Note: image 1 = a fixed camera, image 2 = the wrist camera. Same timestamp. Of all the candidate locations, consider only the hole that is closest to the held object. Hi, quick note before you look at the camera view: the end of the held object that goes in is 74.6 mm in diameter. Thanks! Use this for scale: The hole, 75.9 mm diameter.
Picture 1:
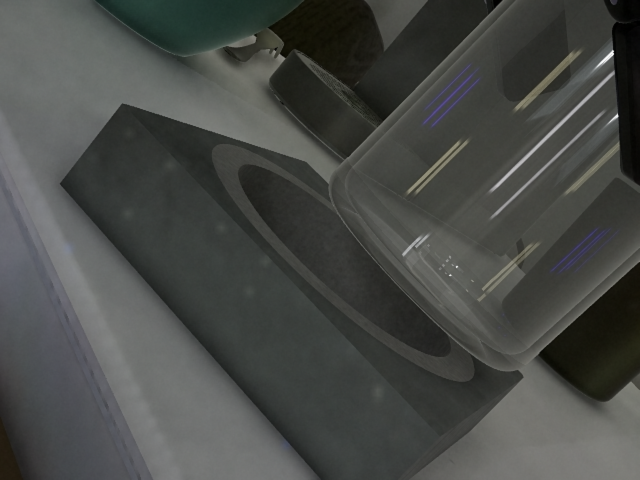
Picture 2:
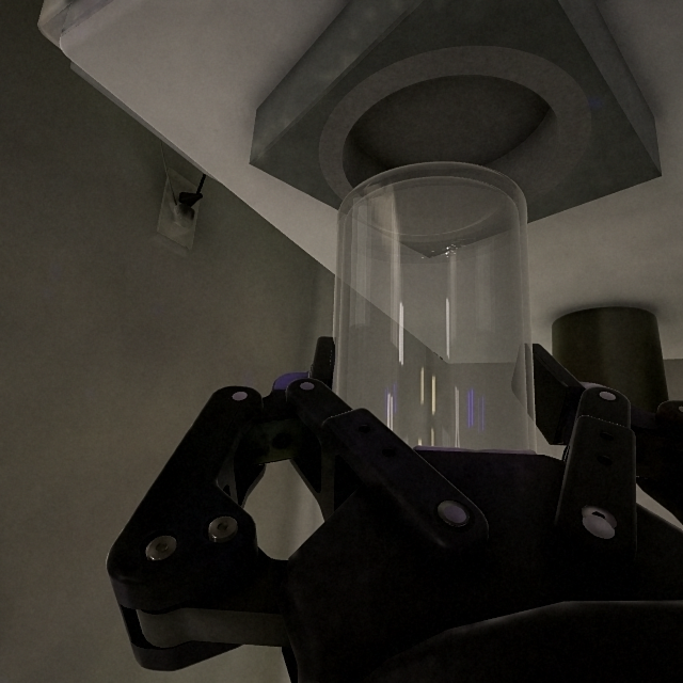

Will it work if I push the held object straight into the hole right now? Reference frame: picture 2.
Not yet. Tilt the held object's rear end 5° nearer to the camera, pivoting on its leading end. Shift the held object 6 mm to the right and 18 mm nearer to the camera. Then slide it straight in.
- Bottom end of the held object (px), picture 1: (413, 281)
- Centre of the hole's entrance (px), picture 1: (347, 256)
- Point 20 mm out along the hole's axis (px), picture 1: (395, 202)
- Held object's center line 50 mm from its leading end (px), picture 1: (545, 153)
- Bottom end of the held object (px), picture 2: (427, 207)
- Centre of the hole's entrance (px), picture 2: (444, 164)
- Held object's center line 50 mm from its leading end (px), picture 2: (427, 325)
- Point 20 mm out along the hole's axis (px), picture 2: (443, 212)
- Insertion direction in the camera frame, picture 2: [0.07, -0.97, 0.23]
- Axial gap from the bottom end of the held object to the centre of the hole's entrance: 6 mm
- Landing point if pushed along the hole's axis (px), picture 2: (427, 194)
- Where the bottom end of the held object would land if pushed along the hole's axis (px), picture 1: (398, 296)

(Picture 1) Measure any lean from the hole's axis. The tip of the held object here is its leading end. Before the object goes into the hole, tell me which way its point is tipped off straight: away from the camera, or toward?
Toward

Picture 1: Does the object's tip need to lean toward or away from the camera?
It needs to lean away from the camera.
